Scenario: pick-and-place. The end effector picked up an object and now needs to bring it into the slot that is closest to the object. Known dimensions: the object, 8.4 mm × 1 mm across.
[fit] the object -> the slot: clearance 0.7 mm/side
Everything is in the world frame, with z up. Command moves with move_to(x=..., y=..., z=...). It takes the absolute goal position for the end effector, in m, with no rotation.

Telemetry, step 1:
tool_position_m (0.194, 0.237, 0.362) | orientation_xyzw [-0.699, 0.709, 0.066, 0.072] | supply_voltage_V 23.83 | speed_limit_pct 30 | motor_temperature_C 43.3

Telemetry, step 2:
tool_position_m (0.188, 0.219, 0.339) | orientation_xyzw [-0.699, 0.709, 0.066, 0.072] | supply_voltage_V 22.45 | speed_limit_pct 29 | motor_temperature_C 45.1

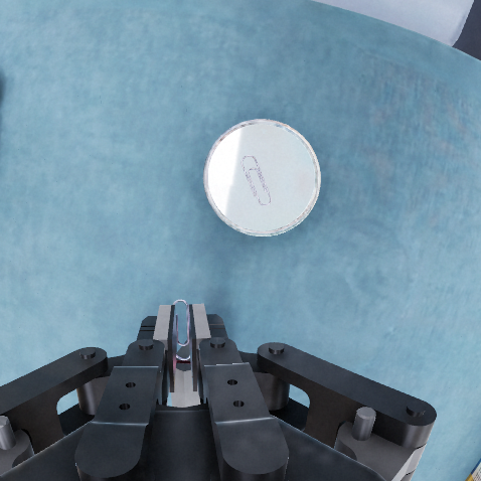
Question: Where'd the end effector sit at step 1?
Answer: (0.194, 0.237, 0.362)
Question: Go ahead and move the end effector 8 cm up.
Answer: move_to(x=0.188, y=0.219, z=0.419)
